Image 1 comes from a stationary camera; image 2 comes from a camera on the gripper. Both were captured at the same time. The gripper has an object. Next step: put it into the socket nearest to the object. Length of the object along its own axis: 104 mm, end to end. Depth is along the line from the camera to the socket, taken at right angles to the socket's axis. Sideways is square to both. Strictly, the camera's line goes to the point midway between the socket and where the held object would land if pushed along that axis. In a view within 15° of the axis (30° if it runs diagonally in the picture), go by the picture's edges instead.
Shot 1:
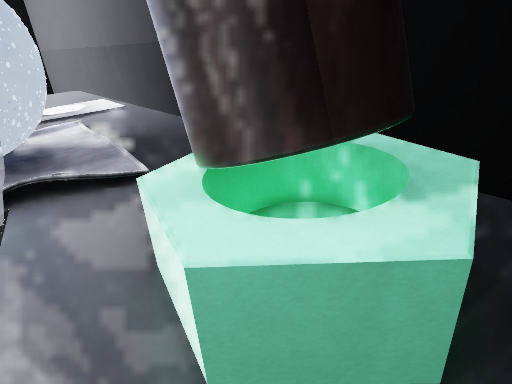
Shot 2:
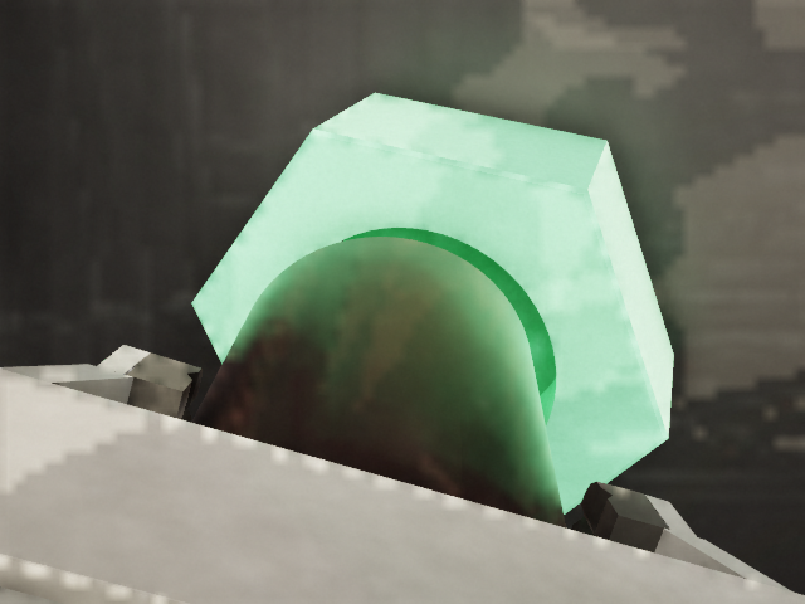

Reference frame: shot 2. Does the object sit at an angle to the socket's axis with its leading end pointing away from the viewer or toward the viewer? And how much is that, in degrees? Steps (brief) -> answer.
Leading end at (383, 380)
30 mm back along its center line: (374, 441)
If it were straight, that would be at (342, 441)
The difference has a component of 14.7 px toward the viewer
At about 3.15 px/mm, that's 14.7 / 3.15 = 4.7 mm
Its rear end leans asin(4.7 / 30) = 9° that way, so its leading end points away from the viewer
So: 9° away
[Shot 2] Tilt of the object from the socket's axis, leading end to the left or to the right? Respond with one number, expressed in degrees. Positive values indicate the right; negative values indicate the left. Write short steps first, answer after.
Leading end at (383, 380)
30 mm back along its center line: (374, 441)
If it were straight, that would be at (342, 441)
The difference has a component of 26.9 px to the right
At about 4.14 px/mm, that's 26.9 / 4.14 = 6.5 mm
Its rear end leans asin(6.5 / 30) = 13° that way, so its leading end points to the left
So: -13
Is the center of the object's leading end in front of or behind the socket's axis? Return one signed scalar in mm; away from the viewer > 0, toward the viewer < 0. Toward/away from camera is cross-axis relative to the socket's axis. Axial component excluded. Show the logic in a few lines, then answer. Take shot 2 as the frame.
Shot 2: leading end at (383, 380), socket at (412, 367)
Shot 1: leading end at (300, 138), socket at (302, 169)
Let g be the gap along the axis, d the offset away from shot 2's camera, and s the offset to the right in shot 2
s ≈ -5.0 mm
In shot 2 it looks 7.3 mm out along the axis: 0.57 g + 0.82 d + 0.02 s = 7.3
In shot 1 it looks 12.2 mm out along the axis: 0.93 g + 0.09 d + 0.36 s = 12.2
Solving: g = 15.2 mm, d = -1.5 mm
So: -1.5
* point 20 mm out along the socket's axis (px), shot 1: (301, 123)
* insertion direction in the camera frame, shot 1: [0.07, 0.90, 0.43]
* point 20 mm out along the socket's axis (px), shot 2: (390, 403)
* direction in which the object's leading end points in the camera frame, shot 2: [0.05, -0.41, 0.91]
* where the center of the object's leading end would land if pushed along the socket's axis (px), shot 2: (401, 353)
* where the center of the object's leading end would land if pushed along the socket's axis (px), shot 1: (301, 173)
